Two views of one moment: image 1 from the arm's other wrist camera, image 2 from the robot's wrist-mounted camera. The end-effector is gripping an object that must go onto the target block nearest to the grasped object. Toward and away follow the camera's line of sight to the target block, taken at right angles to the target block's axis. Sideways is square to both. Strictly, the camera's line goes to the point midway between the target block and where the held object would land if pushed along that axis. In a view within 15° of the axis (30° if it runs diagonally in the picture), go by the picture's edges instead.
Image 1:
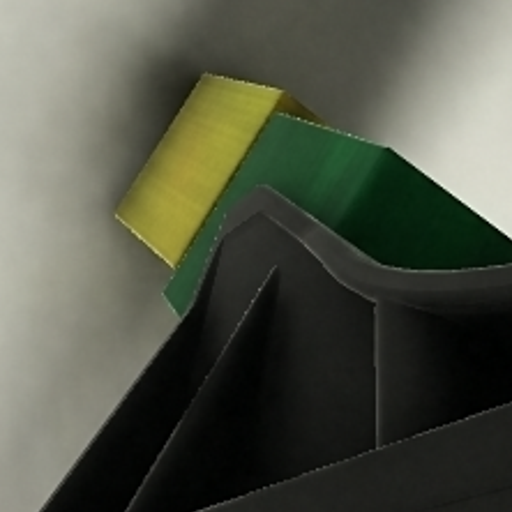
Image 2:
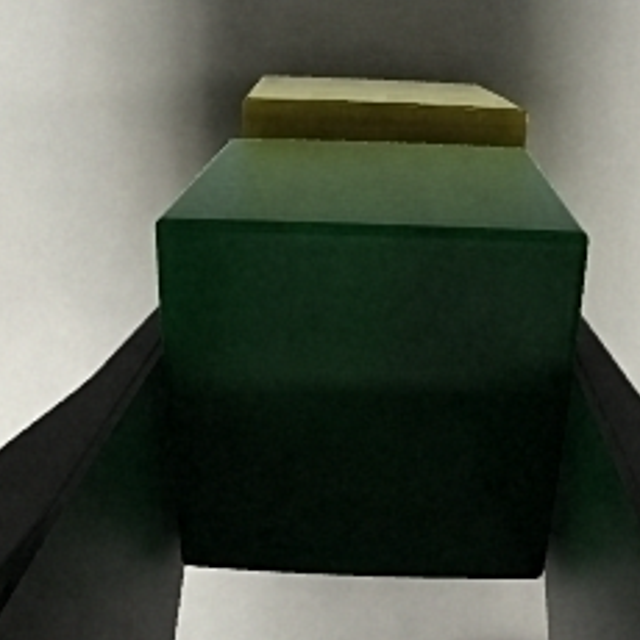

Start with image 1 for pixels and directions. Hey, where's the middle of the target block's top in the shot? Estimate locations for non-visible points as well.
(302, 224)
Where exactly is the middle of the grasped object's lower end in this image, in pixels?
(297, 247)
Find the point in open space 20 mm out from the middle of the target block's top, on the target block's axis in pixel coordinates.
(345, 246)
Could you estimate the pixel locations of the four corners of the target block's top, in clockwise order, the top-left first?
(283, 88), (409, 187), (318, 342), (171, 268)
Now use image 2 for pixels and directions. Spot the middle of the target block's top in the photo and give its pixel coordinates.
(380, 242)
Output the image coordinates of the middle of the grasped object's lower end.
(374, 281)
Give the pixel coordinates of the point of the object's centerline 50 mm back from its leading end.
(365, 422)
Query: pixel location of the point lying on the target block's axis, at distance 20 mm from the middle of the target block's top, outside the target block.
(388, 275)
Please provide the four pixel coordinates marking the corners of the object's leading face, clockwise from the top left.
(229, 137), (528, 147), (504, 411), (236, 402)
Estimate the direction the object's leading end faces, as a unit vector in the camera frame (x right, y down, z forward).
[0.01, -0.34, 0.94]
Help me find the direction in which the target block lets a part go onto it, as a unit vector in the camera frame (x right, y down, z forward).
[-0.07, -0.30, 0.95]
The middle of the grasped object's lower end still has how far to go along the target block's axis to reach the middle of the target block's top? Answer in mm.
5.2 mm
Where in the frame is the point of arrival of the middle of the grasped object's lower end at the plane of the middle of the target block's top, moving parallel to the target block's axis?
(372, 272)
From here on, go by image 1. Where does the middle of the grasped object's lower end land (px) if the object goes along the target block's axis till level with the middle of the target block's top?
(287, 241)
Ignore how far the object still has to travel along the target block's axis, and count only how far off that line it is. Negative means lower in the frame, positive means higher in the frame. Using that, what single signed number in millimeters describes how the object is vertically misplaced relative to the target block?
-5.8 mm
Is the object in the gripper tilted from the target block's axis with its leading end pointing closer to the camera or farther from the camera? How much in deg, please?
farther, 4.5 deg
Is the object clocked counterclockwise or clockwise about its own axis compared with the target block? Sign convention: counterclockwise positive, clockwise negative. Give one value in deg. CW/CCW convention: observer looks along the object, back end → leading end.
1.0
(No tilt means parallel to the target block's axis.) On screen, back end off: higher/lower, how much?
Lower, 2.3°
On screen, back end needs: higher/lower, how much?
Higher, 2.3°
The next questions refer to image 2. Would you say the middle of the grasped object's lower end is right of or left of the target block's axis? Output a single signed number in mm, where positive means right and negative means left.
-2.5
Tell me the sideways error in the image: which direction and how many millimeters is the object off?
Left, 2.5 mm
